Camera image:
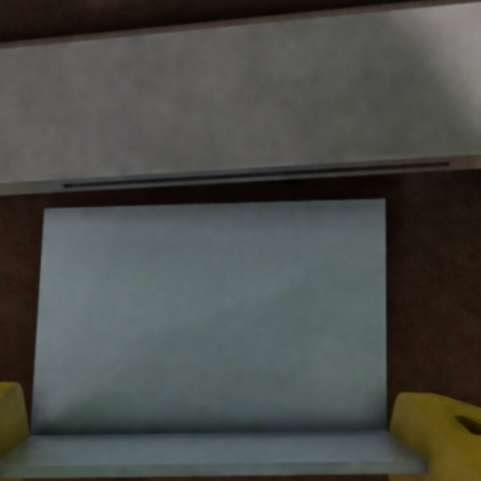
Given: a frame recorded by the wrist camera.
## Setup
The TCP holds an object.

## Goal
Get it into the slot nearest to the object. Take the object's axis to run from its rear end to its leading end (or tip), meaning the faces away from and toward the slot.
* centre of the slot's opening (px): (246, 175)
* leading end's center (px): (212, 204)
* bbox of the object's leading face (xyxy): [43, 198, 385, 209]
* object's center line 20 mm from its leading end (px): (216, 327)
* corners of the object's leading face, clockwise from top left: (43, 208), (385, 198), (382, 200), (46, 209)
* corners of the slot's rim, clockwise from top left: (58, 184), (453, 161), (449, 165), (64, 188)
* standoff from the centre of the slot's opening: 1.8 mm
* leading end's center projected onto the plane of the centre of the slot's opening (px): (212, 193)
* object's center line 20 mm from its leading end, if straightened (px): (215, 327)
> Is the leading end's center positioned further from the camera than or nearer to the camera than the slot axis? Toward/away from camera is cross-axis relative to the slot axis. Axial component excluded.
further
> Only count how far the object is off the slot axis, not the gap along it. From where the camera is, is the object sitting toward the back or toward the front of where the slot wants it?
back
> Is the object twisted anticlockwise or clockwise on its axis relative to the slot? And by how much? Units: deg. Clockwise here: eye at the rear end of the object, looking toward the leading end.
8° clockwise
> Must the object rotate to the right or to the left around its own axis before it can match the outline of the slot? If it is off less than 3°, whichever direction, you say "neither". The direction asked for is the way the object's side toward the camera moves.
left
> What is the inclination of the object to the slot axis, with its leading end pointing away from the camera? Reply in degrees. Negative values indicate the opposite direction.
-4
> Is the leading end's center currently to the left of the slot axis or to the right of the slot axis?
left
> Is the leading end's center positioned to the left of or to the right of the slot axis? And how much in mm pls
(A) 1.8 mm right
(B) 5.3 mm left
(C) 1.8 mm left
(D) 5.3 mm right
B
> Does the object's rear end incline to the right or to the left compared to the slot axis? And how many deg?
0°
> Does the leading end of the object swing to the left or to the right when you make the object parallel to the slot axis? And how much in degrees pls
0°
